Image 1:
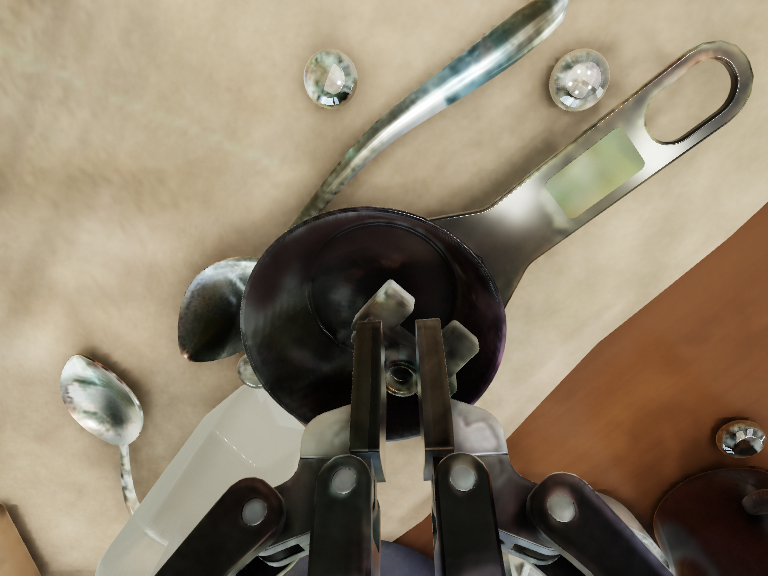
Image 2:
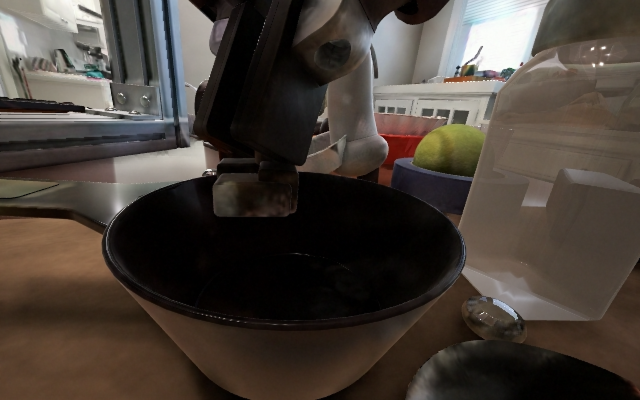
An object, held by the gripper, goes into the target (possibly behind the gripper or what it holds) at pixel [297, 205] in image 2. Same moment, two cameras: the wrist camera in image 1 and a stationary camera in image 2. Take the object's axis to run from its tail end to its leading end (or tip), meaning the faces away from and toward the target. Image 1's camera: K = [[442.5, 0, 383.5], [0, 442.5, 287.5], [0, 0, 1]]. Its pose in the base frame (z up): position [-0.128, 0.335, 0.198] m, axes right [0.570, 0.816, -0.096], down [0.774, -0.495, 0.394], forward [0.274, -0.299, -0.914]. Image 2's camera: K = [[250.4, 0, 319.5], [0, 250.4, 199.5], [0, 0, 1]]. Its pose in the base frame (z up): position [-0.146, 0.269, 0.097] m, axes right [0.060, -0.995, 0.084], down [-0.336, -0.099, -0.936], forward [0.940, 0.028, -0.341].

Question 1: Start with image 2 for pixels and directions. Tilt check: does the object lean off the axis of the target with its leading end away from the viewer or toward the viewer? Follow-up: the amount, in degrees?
0°
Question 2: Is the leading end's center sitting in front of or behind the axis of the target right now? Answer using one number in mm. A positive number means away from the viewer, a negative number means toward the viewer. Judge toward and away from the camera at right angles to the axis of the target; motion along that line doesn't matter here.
9
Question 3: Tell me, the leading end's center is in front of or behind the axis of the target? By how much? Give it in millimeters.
behind, 9 mm
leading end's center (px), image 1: (418, 332)
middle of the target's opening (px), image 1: (370, 339)
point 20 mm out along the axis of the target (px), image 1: (362, 372)
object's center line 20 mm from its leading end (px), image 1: (415, 365)
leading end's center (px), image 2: (254, 193)
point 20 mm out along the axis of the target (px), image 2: (301, 138)
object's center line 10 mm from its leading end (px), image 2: (254, 162)
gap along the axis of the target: 1 mm
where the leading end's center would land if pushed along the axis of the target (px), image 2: (254, 194)
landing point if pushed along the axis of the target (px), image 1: (418, 331)
